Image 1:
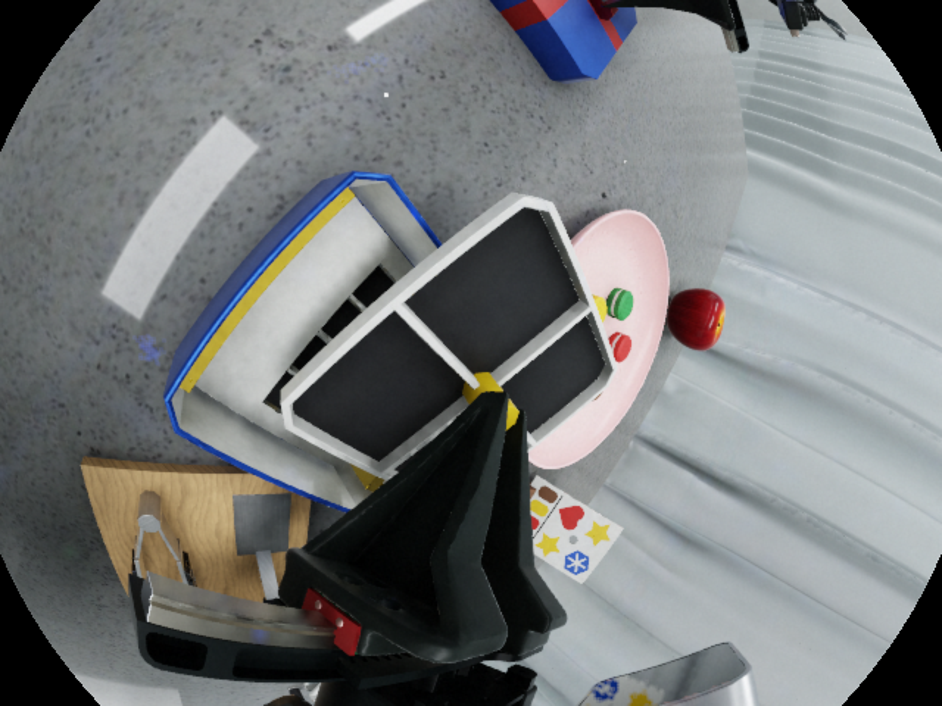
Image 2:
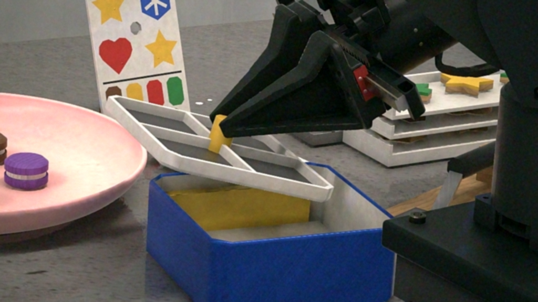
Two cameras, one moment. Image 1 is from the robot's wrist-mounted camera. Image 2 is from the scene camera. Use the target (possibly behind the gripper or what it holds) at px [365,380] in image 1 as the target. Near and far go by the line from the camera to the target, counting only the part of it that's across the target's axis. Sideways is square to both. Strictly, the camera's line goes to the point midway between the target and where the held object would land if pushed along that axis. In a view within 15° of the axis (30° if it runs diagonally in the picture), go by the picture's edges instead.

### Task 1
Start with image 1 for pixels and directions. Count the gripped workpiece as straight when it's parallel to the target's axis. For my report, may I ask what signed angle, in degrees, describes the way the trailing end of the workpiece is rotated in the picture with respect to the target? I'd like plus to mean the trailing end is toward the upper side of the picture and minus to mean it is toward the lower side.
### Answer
-16°
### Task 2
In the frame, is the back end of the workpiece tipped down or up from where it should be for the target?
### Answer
down
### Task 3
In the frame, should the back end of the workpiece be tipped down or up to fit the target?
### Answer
up
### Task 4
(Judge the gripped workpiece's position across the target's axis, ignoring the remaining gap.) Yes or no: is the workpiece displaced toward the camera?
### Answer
No
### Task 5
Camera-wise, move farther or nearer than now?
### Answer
Nearer
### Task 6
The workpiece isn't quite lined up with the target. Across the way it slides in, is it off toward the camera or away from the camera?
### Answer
away
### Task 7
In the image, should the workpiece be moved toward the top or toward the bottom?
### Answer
Bottom
